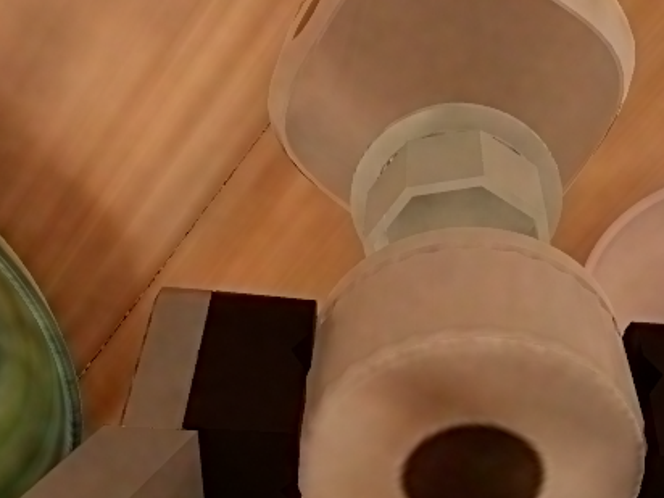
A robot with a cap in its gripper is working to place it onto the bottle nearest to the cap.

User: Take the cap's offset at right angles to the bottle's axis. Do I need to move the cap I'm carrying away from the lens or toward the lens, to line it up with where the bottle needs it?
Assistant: I need to move it away from the lens.

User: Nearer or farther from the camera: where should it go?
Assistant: farther
